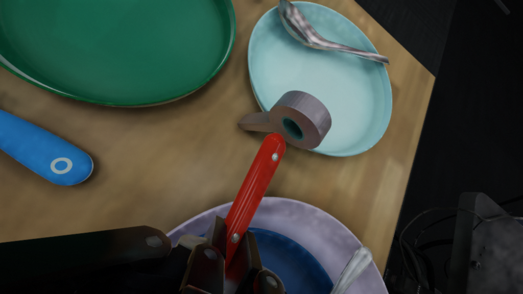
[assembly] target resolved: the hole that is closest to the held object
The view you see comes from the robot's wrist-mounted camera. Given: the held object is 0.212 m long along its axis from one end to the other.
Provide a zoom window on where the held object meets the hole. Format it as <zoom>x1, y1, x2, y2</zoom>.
<zoom>170, 80, 320, 230</zoom>
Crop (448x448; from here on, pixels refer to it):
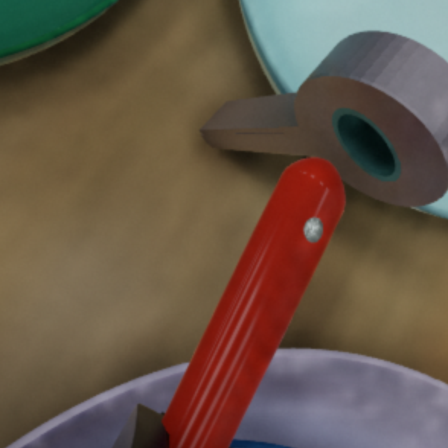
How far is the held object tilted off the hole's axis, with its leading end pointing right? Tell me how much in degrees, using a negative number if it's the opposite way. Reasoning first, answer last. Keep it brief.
Leading end at (328,161)
50 mm back along its center line: (222,371)
If it were straight, that would be at (183,344)
The difference has a component of 47.4 px right
At about 5.17 px/mm, that's 47.4 / 5.17 = 9.2 mm
Its tail end leans asin(9.2 / 50) = 11° that way, so its leading end points left
Answer: -11
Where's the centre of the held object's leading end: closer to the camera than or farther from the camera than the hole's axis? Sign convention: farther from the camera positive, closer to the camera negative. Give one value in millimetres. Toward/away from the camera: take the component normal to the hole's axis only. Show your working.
Leading end at (328,161), hole at (366,146)
Gap along the axis ≈ 7.9 mm
Pushed straight in, it lands at (347,138)
Its miss has a component of 4.7 px farther from the camera
Scale that way ≈ 2.36 px/mm
Offset = 4.7 / 2.36 = 2.0 mm
Answer: +2.0
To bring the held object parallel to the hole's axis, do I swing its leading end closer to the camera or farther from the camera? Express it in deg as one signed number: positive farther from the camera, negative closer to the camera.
+6
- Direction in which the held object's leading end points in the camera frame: [0.45, -0.85, 0.28]
